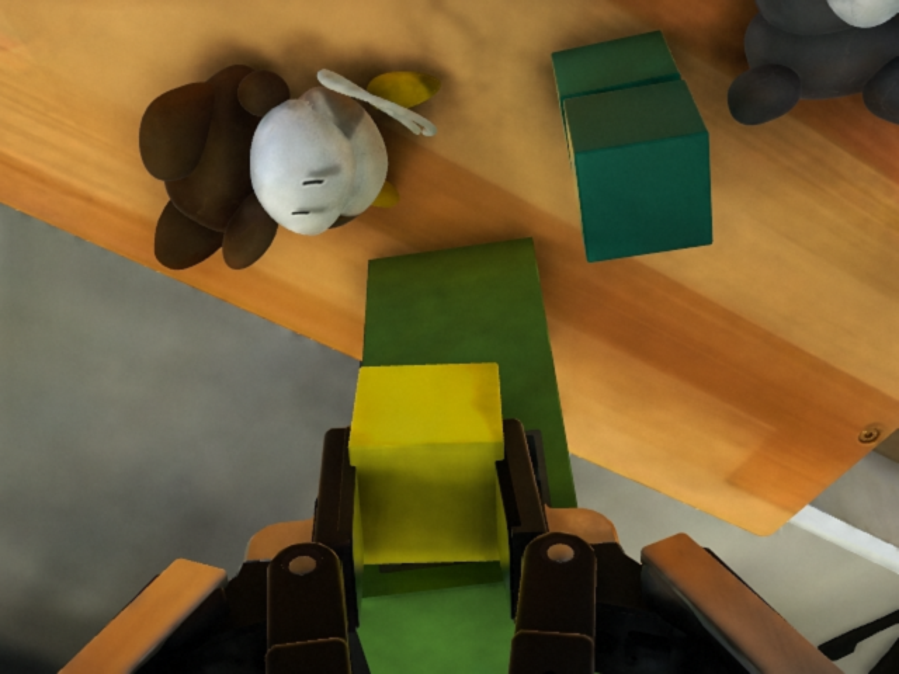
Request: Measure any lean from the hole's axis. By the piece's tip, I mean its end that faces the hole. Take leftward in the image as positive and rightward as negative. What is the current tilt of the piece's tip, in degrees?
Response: 7.5°

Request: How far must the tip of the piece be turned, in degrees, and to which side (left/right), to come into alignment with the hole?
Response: 7.5 degrees, right

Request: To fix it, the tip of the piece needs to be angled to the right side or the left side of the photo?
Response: It needs to be angled to the right side.

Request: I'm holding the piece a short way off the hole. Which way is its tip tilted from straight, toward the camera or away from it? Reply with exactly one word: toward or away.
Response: toward

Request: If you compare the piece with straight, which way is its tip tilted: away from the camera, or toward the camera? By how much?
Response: Toward the camera, 7.3 degrees

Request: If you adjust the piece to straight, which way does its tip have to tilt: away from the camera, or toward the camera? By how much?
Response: Away from the camera, 7.3 degrees

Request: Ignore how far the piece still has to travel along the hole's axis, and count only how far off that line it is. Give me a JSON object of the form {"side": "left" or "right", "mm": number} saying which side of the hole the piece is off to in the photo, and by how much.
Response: {"side": "left", "mm": 7.4}

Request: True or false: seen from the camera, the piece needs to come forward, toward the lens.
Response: False
